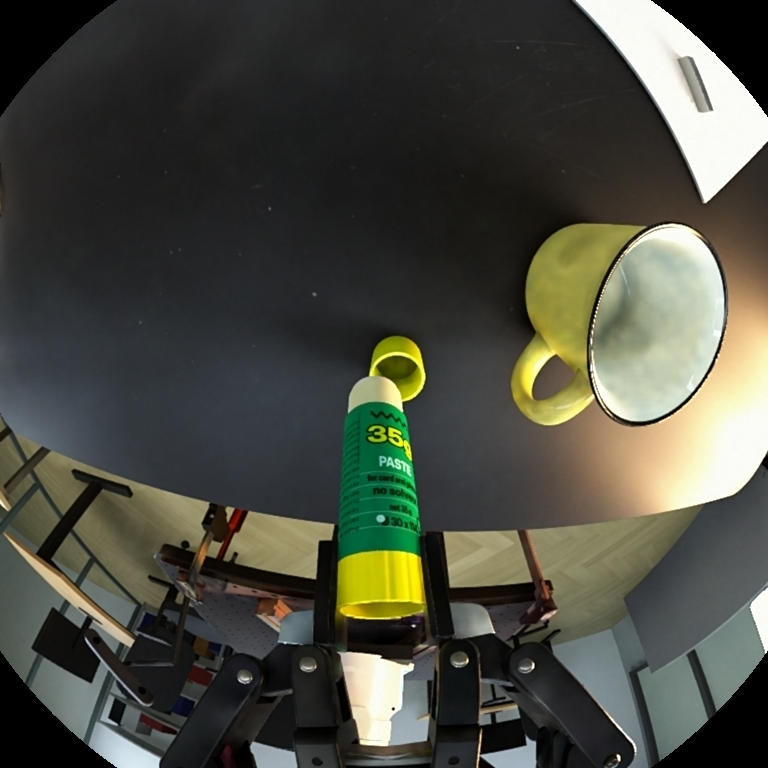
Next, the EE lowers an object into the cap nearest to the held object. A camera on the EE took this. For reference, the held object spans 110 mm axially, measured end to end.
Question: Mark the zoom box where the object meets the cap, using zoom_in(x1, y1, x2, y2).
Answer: zoom_in(250, 310, 540, 600)
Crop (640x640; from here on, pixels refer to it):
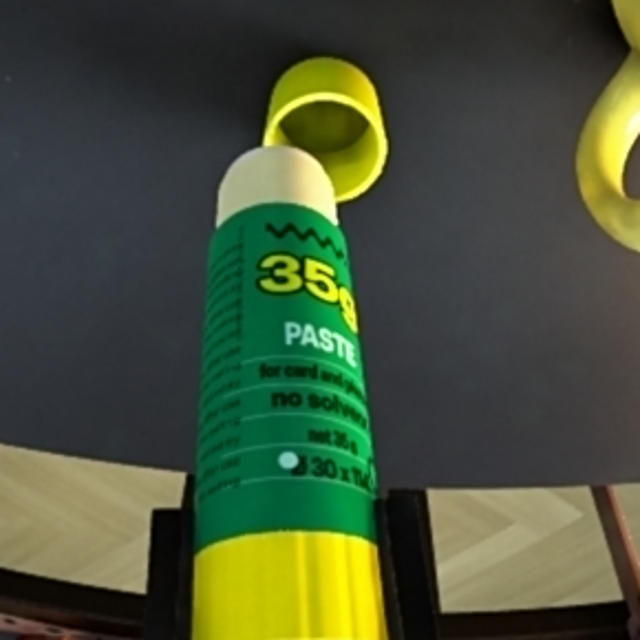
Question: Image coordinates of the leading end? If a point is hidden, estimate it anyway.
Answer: (275, 185)
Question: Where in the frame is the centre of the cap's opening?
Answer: (324, 150)
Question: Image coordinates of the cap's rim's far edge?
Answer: (321, 198)
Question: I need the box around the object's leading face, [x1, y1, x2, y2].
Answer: [224, 143, 326, 222]
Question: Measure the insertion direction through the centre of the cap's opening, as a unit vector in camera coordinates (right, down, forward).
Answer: [0.03, -0.46, 0.89]
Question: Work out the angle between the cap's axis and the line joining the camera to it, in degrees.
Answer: 26.3°
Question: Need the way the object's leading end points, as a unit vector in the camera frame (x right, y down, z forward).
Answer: [-0.04, -0.61, 0.79]
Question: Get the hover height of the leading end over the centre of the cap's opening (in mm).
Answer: 8.8 mm
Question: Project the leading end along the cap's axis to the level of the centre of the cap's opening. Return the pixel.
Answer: (277, 168)
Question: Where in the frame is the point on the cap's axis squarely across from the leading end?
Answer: (324, 166)
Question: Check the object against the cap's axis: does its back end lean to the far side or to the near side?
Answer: far side
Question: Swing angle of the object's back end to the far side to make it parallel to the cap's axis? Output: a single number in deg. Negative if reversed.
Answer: -9.9
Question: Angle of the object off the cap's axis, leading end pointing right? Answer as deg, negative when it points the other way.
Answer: -4.4
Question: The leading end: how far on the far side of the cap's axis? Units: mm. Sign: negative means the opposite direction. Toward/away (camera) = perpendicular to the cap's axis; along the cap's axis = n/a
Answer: 5.7
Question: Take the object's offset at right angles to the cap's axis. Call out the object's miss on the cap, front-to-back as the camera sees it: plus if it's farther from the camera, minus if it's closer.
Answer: +5.7 mm
